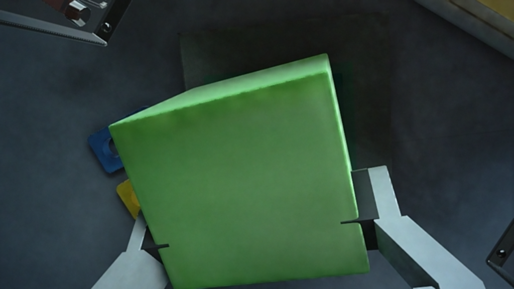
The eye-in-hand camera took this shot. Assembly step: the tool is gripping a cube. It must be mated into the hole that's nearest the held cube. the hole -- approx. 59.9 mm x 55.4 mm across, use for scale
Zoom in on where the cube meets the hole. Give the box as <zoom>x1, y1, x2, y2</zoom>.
<zoom>120, 0, 370, 250</zoom>
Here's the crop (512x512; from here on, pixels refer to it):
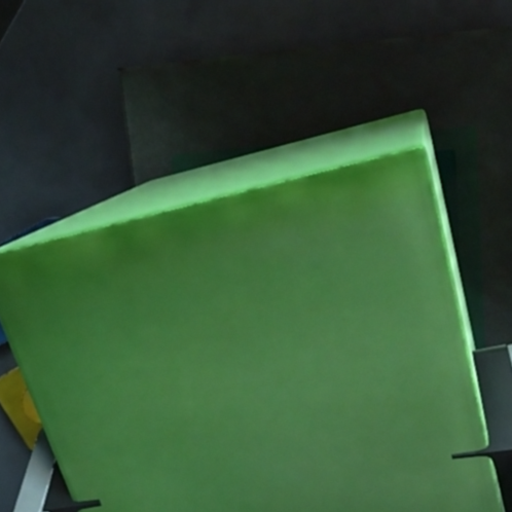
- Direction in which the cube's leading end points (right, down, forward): [0.19, -0.32, 0.93]
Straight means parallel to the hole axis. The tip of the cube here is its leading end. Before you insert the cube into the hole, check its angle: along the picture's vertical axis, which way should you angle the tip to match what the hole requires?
Down
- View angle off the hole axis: 9°
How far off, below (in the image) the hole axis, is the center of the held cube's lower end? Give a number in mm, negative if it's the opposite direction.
-4
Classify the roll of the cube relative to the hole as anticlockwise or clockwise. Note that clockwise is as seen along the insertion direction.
Anticlockwise
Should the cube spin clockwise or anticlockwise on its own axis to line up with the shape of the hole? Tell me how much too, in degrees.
Clockwise, 9°
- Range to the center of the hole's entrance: 16.2 cm
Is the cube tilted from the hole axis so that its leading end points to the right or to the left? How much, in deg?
Right, 7°
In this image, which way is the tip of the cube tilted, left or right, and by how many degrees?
Right, 7 degrees
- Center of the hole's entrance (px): [331, 279]
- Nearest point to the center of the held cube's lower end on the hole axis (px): [331, 291]
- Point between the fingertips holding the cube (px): [287, 397]
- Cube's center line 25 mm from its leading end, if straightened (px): [308, 294]
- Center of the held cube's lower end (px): [312, 273]
